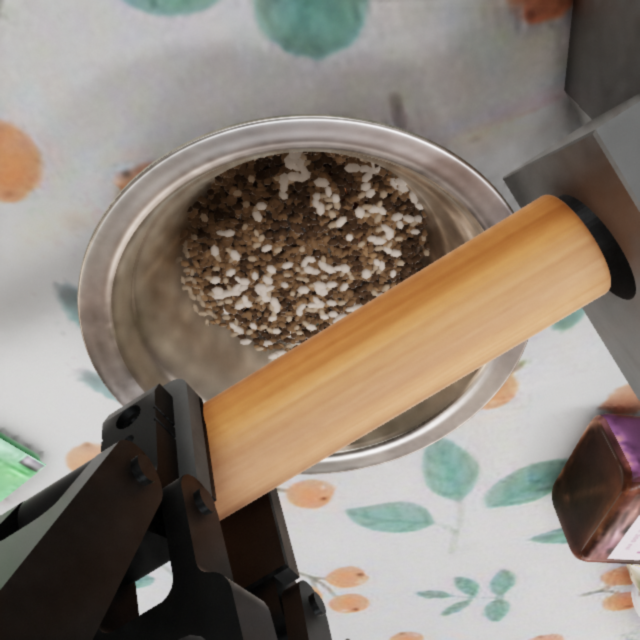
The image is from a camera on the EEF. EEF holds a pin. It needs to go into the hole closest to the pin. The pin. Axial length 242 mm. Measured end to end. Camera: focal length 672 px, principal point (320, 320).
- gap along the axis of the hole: 1.9 mm

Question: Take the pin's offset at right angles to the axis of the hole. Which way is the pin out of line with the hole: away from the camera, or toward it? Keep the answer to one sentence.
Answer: It is out of line away from the camera.

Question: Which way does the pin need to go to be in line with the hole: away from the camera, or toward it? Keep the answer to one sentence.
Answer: It needs to go toward the camera.
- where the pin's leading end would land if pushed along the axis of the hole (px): (584, 237)
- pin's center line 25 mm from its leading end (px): (482, 298)
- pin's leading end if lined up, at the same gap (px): (586, 251)

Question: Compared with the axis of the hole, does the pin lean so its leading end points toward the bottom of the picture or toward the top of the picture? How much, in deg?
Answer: down, 1 degree
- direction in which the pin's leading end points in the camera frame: [0.85, -0.52, -0.10]
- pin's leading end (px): (577, 241)
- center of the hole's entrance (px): (594, 247)
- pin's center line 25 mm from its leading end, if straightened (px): (484, 300)
